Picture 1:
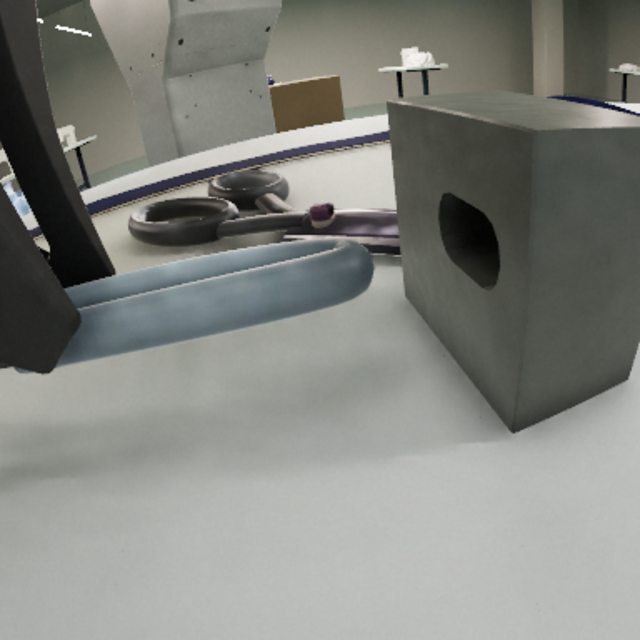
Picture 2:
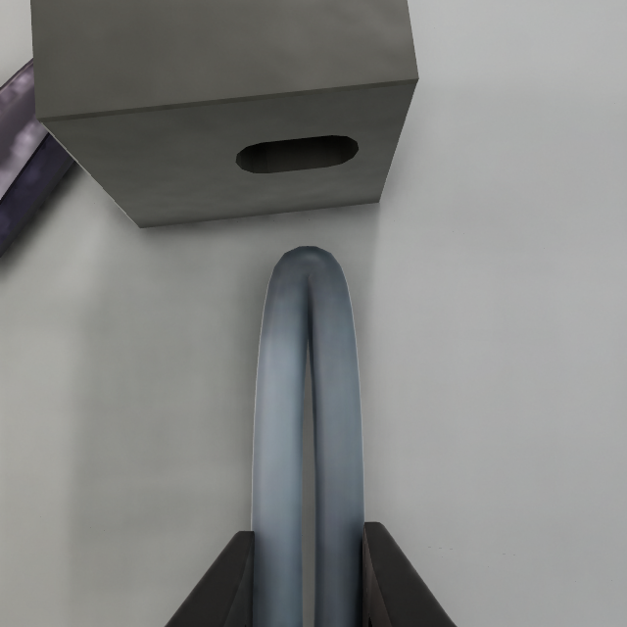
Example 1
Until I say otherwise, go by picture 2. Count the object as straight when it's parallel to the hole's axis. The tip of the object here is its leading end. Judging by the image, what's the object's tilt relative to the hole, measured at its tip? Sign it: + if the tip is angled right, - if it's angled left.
6°

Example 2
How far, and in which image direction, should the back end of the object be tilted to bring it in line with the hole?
6° to the right

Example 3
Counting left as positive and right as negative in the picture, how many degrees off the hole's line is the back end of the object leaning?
6°

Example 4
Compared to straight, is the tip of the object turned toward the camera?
No

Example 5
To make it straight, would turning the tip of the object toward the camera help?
Yes
